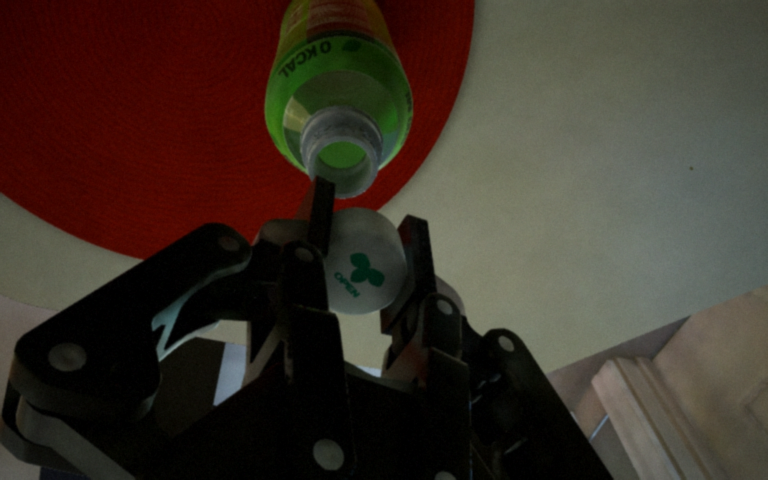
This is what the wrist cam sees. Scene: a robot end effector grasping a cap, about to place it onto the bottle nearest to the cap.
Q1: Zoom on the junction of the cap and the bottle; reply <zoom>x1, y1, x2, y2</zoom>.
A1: <zoom>210, 70, 470, 330</zoom>
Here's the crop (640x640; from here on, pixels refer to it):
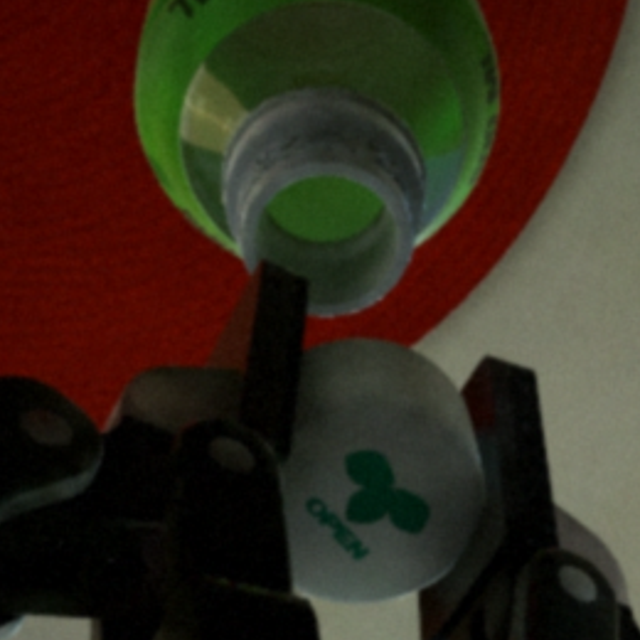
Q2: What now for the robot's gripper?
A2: Tilt the cap's tail end 3.0 degrees farther from the camera, pivoting on its leading end. Shift the cap 2 mm left and 11 mm closer to the camera. Then slide it straight on.
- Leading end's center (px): [356, 437]
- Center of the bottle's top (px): [326, 241]
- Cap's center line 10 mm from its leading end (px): [361, 477]
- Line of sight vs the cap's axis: 29.6 degrees
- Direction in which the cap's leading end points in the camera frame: [-0.10, -0.48, 0.87]
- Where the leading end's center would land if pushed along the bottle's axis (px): [345, 304]
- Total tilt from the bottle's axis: 3.3 degrees
